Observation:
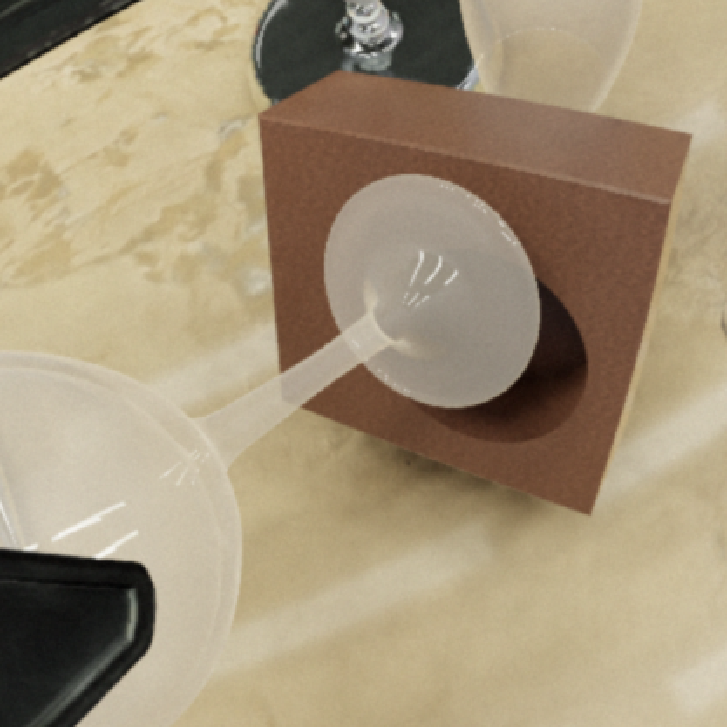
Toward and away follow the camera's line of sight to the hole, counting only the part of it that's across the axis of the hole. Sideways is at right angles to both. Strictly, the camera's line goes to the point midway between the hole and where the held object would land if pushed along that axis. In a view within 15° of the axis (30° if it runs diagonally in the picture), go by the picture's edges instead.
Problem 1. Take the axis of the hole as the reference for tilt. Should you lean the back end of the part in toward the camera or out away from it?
away
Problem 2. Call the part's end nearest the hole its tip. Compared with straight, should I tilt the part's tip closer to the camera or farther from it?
Closer to the camera.
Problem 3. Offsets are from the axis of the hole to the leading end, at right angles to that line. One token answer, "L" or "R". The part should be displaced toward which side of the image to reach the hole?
R
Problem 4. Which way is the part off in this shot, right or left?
It's off to the left.
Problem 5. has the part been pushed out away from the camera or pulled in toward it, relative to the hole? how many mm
pulled in toward the camera, 21.5 mm
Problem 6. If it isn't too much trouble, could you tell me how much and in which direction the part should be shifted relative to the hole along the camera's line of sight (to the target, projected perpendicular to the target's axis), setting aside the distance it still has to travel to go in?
21.5 mm away from the camera
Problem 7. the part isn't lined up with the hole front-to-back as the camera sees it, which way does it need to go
back, away from the camera
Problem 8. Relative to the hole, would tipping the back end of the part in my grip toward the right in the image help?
Yes
